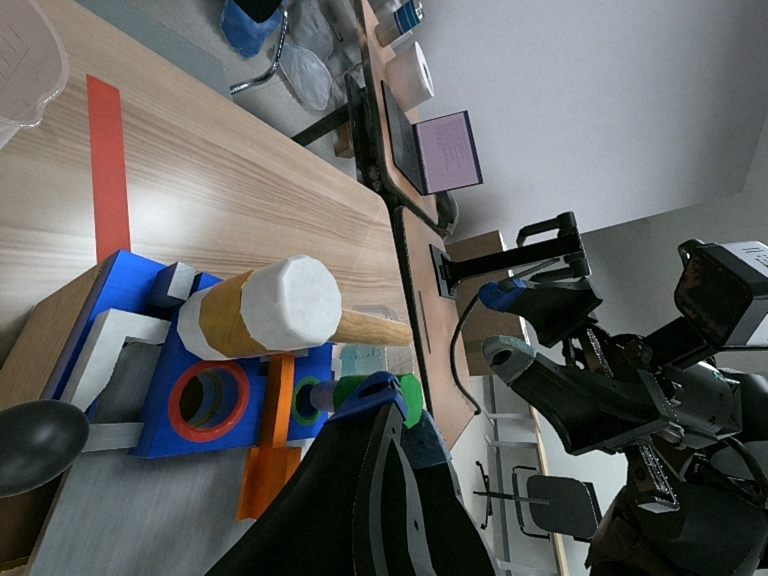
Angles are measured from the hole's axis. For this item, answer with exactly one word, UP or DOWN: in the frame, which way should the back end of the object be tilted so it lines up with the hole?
UP
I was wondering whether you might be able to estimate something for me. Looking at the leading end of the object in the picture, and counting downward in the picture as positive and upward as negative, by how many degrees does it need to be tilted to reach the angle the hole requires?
+3.2°
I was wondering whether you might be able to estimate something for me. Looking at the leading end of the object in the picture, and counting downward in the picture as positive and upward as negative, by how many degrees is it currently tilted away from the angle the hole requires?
-3.2°
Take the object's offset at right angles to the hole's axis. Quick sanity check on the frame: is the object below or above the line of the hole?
Above
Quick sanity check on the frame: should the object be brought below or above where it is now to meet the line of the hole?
Below
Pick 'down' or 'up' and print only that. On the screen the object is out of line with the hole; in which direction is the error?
up
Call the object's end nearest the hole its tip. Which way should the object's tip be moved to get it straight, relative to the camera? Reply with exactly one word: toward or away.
toward
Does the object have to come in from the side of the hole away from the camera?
Yes
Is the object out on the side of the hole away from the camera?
Yes
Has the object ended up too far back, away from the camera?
Yes
